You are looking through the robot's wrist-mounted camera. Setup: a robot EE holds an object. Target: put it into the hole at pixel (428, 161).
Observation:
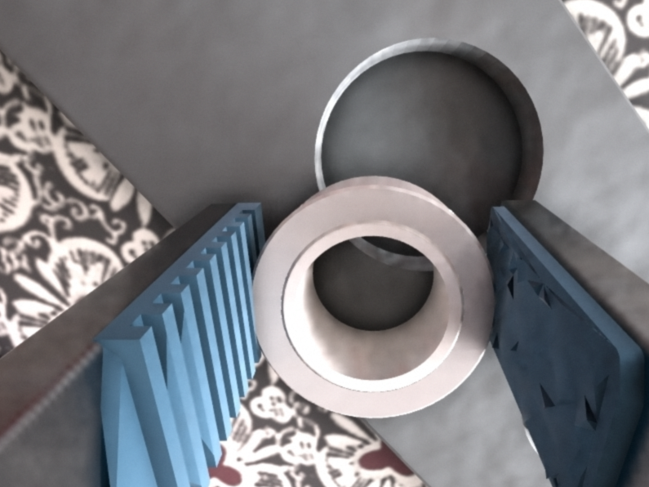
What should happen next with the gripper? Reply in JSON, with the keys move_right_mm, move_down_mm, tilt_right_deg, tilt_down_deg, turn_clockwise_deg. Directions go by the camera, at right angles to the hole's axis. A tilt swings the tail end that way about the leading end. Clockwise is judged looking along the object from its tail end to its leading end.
{"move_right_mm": 10.6, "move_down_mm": -22.4, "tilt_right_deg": 1, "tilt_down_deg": 0, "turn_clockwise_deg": 0}
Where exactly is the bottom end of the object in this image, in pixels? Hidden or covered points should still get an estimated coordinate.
(373, 275)
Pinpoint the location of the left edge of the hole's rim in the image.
(314, 161)
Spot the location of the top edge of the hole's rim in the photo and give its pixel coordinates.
(432, 37)
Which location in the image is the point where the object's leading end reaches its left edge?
(275, 274)
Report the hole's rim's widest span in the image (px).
235
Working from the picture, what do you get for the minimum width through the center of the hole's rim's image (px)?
226
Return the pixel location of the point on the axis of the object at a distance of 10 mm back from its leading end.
(372, 292)
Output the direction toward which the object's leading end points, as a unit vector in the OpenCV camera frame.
[0.02, -0.23, 0.97]
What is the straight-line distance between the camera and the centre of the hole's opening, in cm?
8.3 cm
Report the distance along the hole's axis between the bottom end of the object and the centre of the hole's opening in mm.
Unclear from nearly end-on: about 0 to 3 mm. A look from the side would help.
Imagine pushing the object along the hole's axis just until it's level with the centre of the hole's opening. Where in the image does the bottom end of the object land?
(373, 274)
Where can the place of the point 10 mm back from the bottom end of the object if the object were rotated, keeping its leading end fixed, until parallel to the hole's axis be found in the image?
(373, 292)
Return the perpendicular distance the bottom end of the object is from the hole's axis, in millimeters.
24.8
